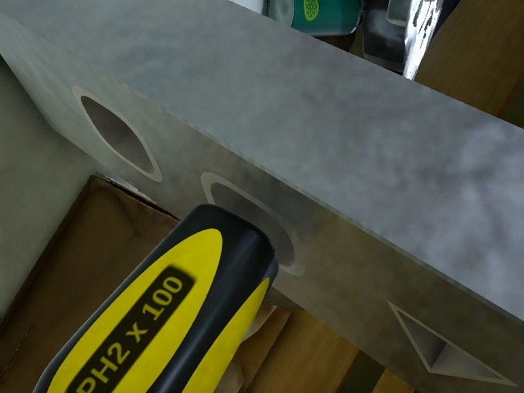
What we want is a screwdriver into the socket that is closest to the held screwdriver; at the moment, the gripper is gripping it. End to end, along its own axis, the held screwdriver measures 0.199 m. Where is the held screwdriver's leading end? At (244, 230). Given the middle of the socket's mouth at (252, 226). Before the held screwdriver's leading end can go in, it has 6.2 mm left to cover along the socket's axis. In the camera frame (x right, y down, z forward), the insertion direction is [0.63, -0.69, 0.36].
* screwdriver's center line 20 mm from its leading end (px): (192, 302)
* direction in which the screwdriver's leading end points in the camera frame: [0.54, -0.74, 0.40]
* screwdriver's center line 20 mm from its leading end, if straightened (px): (184, 296)
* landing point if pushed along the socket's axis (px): (261, 211)
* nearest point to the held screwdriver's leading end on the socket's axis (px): (236, 243)
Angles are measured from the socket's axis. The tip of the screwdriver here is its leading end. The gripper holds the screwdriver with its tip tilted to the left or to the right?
The tip is tilted to the left.
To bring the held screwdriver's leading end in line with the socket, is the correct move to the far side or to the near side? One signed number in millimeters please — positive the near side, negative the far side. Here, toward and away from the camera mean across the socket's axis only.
-12.8
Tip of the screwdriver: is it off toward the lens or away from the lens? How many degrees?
Away from the lens, 3°
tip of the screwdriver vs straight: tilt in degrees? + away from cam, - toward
+3°
